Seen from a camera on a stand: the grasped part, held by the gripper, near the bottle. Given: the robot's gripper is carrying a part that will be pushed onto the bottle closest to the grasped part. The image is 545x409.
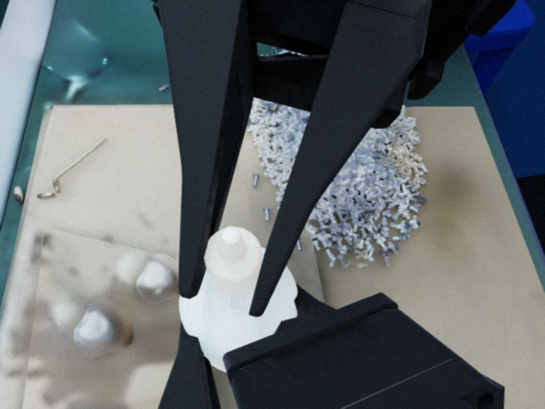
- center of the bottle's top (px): (239, 278)
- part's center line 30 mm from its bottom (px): (234, 244)
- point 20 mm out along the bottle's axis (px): (239, 258)
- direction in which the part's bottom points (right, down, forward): [-0.08, 0.36, 0.93]
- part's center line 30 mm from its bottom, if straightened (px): (233, 233)
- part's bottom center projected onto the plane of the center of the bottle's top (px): (235, 273)
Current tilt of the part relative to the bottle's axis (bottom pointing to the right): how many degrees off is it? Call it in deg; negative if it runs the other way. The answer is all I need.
0
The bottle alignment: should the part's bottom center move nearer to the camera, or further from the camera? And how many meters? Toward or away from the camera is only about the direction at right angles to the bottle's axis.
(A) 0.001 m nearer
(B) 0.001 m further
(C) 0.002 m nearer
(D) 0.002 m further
C
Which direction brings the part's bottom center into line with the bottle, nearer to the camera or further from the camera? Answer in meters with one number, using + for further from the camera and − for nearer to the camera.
-0.002
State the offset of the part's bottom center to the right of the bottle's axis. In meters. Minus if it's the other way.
-0.001
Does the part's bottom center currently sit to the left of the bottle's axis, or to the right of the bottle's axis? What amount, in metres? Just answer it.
left, 0.001 m
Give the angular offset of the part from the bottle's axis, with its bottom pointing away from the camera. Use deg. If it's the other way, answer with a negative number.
6
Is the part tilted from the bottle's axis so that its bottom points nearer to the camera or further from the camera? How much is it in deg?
further, 6°
